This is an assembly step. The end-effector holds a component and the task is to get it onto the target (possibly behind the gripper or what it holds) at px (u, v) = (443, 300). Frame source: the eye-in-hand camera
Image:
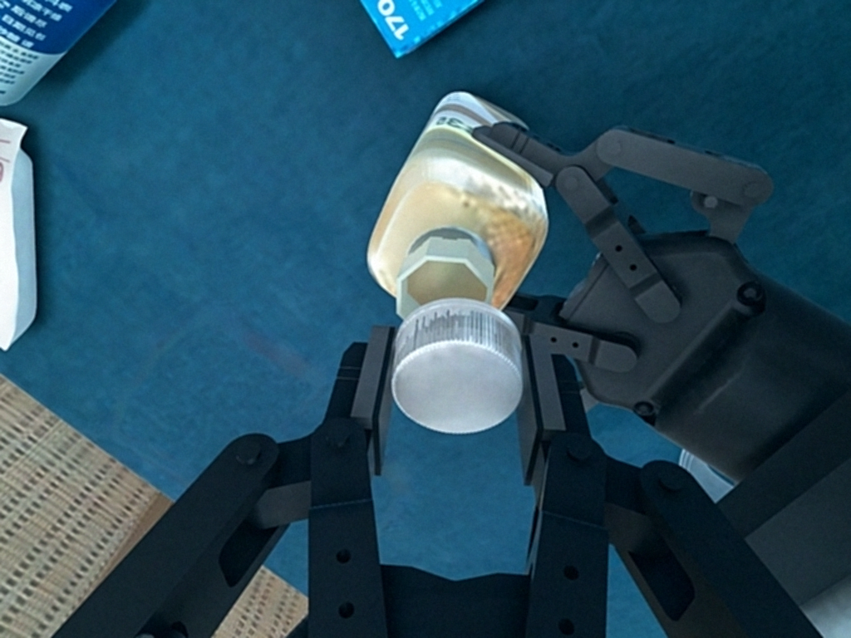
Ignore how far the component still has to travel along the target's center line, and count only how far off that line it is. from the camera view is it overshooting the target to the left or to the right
to the right

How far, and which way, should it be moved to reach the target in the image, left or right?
7 mm left

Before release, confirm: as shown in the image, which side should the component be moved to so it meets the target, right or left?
Left

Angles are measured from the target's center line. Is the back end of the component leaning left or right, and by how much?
Right, 4°

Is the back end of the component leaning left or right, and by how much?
Right, 4°

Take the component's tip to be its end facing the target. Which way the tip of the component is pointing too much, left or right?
It points too much to the left.

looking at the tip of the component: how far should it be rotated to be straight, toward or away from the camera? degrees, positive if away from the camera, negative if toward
+6°

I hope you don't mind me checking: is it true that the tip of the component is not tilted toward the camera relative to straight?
No

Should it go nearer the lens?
Yes

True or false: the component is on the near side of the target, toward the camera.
False

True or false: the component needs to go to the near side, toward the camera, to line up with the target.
True
